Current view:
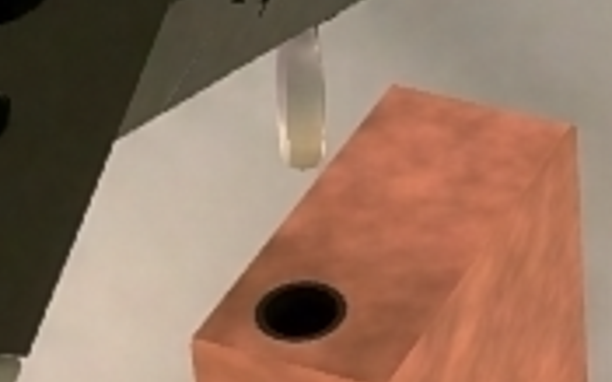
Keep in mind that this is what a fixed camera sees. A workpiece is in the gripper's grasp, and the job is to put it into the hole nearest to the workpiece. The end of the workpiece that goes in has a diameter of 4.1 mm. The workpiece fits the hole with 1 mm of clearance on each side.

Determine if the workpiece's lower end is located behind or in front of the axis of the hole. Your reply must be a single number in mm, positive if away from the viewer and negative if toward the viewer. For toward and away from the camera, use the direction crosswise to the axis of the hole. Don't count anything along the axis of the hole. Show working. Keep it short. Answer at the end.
Leading end at (303, 163), hole at (300, 311)
Gap along the axis ≈ 9.8 mm
Pushed straight in, it lands at (312, 258)
Its miss has a component of 51.0 px away from the viewer
Scale that way ≈ 7.69 px/mm
Offset = 51.0 / 7.69 = 6.6 mm
Answer: 6.6
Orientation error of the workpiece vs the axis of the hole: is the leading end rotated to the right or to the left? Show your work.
Leading end at (303, 163)
10 mm back along its center line: (300, 58)
If it were straight, that would be at (292, 62)
The difference has a component of 8.3 px to the right
At about 12.62 px/mm, that's 8.3 / 12.62 = 0.7 mm
Its top leans asin(0.7 / 10) = 4° that way, so its leading end points to the left
Answer: left
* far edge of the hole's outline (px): (298, 287)
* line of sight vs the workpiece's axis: 56 degrees
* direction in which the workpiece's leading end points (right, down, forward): [0.00, 0.86, 0.52]
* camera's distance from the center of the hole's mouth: 27.8 cm
